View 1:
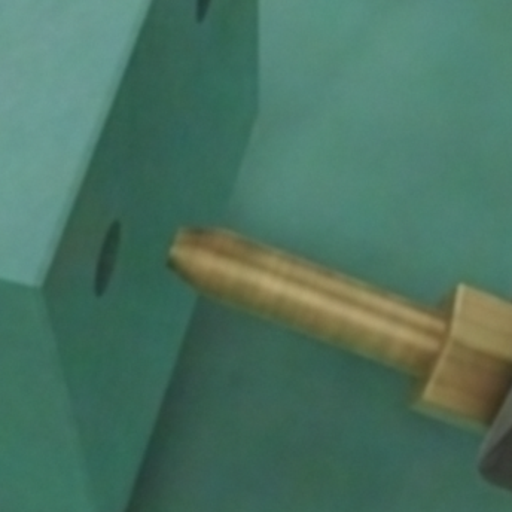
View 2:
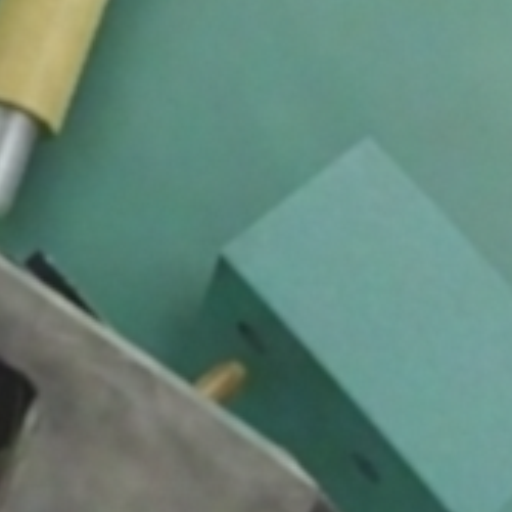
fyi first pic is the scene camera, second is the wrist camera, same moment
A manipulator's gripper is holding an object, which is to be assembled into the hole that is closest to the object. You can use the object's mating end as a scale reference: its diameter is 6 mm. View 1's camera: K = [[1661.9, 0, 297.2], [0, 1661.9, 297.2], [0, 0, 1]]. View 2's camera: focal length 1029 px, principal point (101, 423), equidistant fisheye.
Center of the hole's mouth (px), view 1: (107, 258)
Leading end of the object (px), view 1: (172, 246)
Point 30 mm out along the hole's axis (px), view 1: (448, 344)
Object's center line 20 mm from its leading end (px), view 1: (385, 327)
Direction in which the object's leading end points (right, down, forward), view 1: [-0.93, -0.35, -0.12]
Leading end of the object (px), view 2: (241, 367)
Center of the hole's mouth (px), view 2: (251, 337)
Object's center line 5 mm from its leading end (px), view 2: (219, 386)
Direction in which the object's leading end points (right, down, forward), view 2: [0.76, -0.65, -0.07]
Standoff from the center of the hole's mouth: 5 mm
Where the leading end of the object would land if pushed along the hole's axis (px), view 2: (261, 350)
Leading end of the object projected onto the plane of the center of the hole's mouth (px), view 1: (118, 233)
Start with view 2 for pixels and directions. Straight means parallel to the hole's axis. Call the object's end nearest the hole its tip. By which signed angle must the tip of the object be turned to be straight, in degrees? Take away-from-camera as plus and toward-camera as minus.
+14°
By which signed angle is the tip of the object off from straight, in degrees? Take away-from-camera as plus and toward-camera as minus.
-14°
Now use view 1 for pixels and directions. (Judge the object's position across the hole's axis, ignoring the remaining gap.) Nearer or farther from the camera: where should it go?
nearer
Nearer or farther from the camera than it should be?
farther
